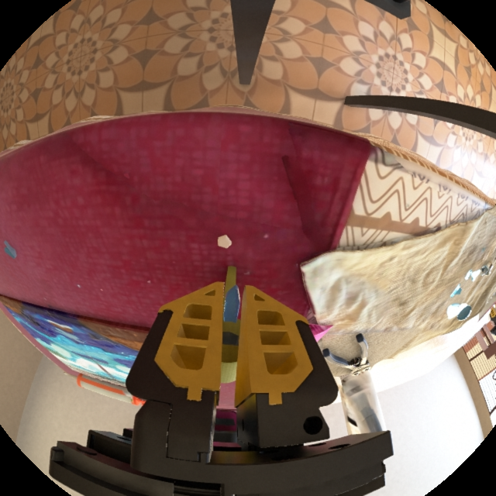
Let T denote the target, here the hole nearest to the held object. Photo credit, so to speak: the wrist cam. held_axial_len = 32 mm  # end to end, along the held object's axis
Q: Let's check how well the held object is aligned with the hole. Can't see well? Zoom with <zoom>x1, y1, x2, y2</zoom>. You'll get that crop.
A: <zoom>180, 280, 280, 380</zoom>
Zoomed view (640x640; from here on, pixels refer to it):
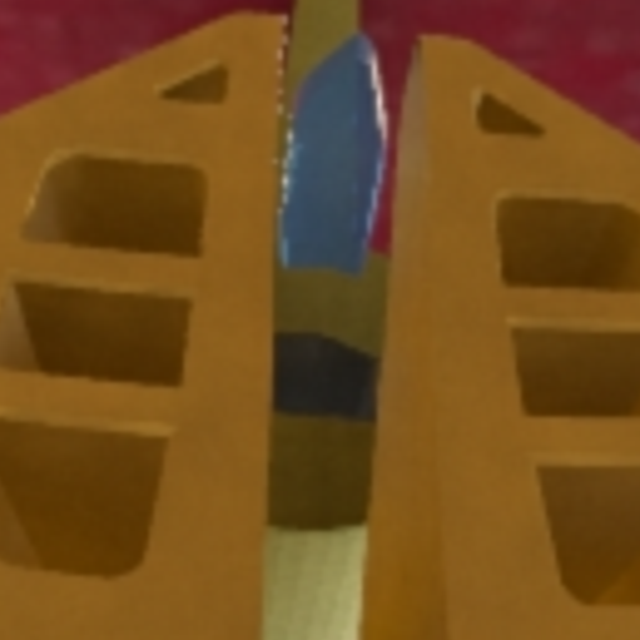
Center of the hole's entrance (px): [304, 373]
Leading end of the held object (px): [322, 259]
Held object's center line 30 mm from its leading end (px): [349, 61]
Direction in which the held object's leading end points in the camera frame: [-0.13, 0.78, 0.61]
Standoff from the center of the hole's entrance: 6.7 mm
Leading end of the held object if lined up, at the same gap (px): [310, 340]
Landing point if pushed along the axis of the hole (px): [316, 295]
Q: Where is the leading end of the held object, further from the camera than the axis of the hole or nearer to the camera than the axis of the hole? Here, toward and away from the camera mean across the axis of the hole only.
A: Further
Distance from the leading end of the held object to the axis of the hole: 9.3 mm
